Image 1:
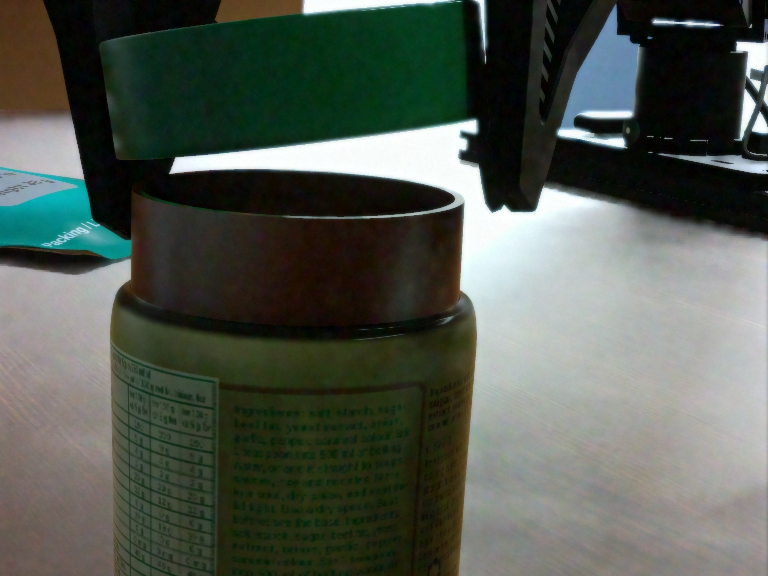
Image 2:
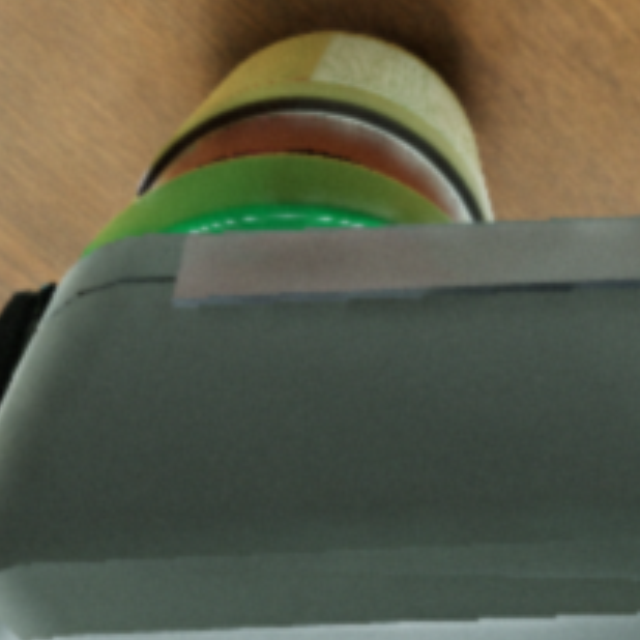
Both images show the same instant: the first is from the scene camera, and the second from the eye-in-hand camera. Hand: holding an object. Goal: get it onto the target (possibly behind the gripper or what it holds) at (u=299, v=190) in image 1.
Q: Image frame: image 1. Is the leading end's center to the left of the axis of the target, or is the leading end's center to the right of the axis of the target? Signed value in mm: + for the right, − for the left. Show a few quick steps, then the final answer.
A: Leading end at (304, 136), target at (299, 190)
Gap along the axis ≈ 9.6 mm
Pushed straight on, it lands at (302, 190)
Its miss has a component of 3.0 px to the right
Scale that way ≈ 5.61 px/mm
Offset = 3.0 / 5.61 = 0.5 mm
Answer: 0.5
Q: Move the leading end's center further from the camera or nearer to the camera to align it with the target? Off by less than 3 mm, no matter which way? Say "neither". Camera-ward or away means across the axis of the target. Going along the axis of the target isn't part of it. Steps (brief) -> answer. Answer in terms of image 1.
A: Image 1: leading end at (304, 136), target at (299, 190)
Image 2: leading end at (280, 370), target at (289, 331)
Let g be the gap along the axis, d the offset away from image 1's camera, and s the offset to the right in image 1
s ≈ 0.5 mm
In image 1 it looks 9.7 mm out along the axis: 0.99 g + 0.14 d = 9.7
In image 2 it looks 5.8 mm out along the axis: 0.49 g + 0.71 d + 0.51 s = 5.8
Solving: g = 9.6 mm, d = 1.2 mm
Answer: neither
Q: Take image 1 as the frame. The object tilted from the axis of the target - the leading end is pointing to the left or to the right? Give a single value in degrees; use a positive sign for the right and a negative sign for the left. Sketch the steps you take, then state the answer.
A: Leading end at (304, 136)
20 mm back along its center line: (290, 22)
If it were straight, that would be at (307, 22)
The difference has a component of 17.3 px to the left
At about 5.72 px/mm, that's 17.3 / 5.72 = 3.0 mm
Its tail end leans asin(3.0 / 20) = 9° that way, so its leading end points to the right
Answer: 9
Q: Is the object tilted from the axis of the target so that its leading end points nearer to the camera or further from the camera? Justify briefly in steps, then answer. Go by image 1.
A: If it were straight, the object would be seen about 84° from end-on
It's seen about 88° from end-on
Its tail end leans 88 - 84 = 4° further from the camera, so its leading end points nearer to the camera
Answer: Nearer
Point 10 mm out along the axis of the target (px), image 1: (301, 134)
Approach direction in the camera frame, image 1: [-0.04, 0.98, 0.21]
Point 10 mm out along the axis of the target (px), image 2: (280, 364)
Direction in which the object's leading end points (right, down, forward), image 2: [-0.02, -0.34, 0.94]
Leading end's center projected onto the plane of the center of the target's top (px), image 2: (289, 338)
